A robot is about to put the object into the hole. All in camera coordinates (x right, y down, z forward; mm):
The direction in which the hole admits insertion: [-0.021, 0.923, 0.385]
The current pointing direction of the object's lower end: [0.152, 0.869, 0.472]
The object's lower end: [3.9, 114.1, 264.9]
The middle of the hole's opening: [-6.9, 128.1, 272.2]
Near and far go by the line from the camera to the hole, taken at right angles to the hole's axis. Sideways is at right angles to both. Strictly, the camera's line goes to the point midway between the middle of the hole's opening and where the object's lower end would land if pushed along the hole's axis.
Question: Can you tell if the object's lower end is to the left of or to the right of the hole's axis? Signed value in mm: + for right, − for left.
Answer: 10.5

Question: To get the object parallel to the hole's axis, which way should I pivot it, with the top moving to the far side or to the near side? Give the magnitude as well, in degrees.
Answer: far side, 6.0°

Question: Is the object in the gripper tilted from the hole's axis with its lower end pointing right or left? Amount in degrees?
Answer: right, 9.9°

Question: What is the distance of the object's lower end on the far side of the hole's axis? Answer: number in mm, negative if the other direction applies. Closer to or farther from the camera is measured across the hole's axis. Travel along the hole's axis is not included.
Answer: -1.2
